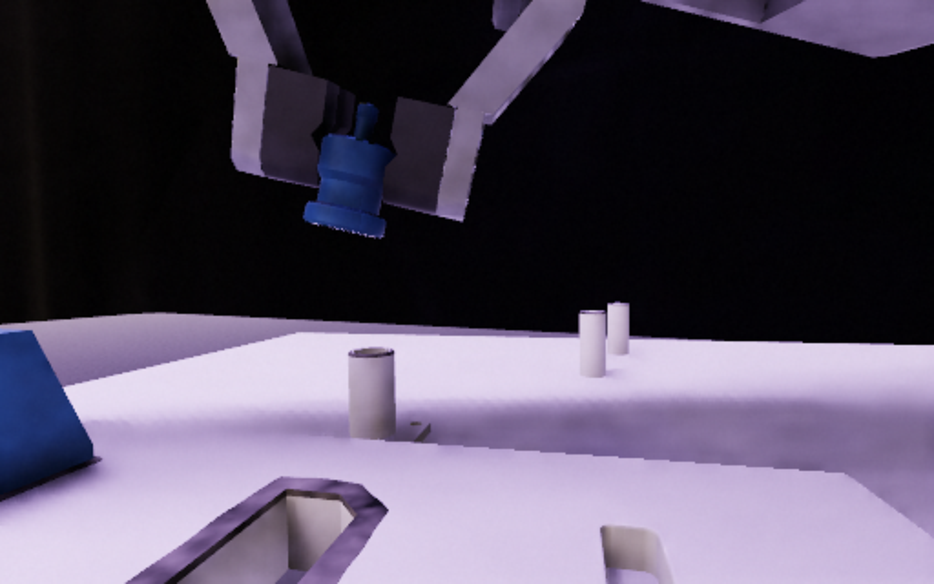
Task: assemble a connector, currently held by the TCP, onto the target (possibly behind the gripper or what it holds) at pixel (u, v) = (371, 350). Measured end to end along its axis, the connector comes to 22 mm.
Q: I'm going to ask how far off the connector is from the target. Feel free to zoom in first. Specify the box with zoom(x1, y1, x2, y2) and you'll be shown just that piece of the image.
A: zoom(180, 30, 540, 390)
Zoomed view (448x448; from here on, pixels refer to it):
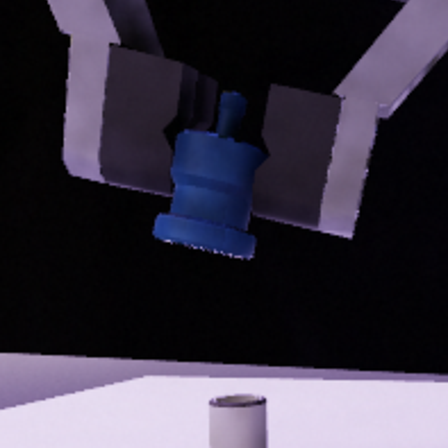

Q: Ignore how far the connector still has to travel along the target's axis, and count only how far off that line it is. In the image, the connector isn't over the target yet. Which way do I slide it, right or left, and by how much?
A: Right, 4.4 mm

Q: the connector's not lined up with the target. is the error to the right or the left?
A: to the left

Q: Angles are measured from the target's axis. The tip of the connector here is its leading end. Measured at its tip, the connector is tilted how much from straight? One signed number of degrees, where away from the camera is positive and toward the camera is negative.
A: +3°

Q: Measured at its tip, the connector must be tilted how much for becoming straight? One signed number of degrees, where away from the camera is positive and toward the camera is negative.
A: -3°

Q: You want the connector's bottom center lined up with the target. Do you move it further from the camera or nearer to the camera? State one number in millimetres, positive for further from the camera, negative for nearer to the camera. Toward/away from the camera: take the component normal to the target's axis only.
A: +0.7

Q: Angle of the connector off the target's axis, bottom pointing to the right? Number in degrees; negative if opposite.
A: -13

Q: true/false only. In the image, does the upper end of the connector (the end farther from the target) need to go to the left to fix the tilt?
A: true
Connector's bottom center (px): x=203, y=249
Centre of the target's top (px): x=237, y=398
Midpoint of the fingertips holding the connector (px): x=221, y=212
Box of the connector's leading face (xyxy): [152, 237, 252, 260]
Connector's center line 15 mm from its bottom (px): x=225, y=143
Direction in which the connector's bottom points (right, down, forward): [-0.22, 0.98, 0.05]
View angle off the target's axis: 81°
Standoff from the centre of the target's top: 21.5 mm
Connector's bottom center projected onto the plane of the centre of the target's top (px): x=206, y=400
